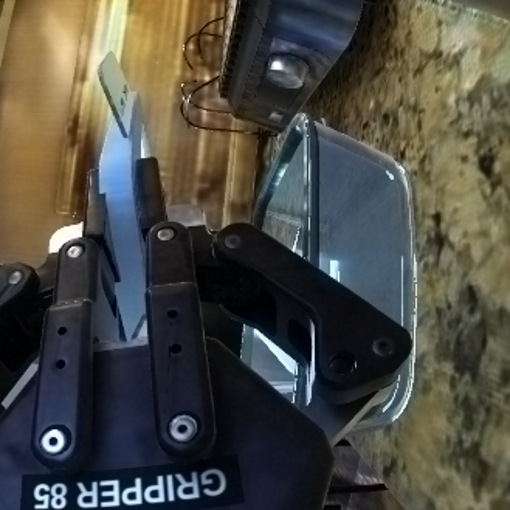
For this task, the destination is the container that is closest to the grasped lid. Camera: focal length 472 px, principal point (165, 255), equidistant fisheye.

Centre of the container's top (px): (265, 293)
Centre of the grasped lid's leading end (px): (161, 267)
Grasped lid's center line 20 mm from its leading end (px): (124, 272)
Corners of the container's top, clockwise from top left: (304, 86), (287, 465), (232, 426), (251, 208)
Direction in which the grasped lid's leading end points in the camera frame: [0.99, -0.14, -0.04]
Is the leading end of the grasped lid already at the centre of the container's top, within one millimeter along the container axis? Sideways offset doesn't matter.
No
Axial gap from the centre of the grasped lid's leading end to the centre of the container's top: 59 mm
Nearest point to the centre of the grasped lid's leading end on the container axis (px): (160, 282)
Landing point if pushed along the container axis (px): (271, 279)
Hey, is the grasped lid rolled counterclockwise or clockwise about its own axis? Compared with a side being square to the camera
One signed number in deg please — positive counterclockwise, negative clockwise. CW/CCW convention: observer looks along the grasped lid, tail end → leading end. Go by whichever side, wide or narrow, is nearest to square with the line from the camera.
-32
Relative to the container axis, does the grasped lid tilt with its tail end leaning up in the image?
No
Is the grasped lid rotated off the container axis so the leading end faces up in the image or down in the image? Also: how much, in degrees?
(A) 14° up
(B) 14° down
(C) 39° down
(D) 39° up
A
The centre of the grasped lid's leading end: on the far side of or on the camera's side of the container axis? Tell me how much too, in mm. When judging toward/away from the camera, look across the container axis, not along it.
Unclear from this view: somewhere between 19 mm to the camera's side and 2 mm to the far side. A closer look or another angle would help.
